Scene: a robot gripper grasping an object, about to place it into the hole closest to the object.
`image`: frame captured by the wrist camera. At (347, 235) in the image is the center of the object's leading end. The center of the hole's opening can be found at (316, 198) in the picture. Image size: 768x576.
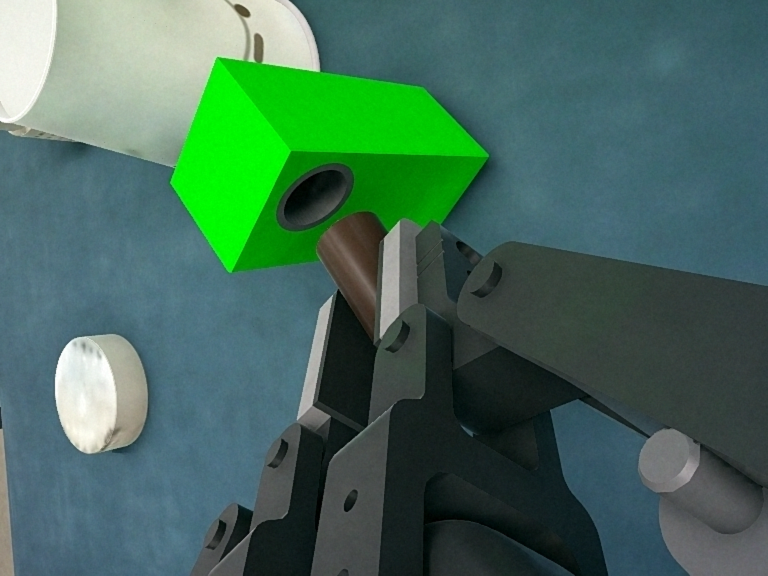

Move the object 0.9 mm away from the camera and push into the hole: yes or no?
No. Tilt the object's rear end 4° right, pivoting on its leading end. Then make that move, and slide it straight in.
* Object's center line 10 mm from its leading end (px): (369, 270)
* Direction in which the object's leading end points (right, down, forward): [-0.50, -0.77, 0.40]
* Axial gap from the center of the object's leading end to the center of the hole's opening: 13.2 mm
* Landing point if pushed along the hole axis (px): (316, 195)
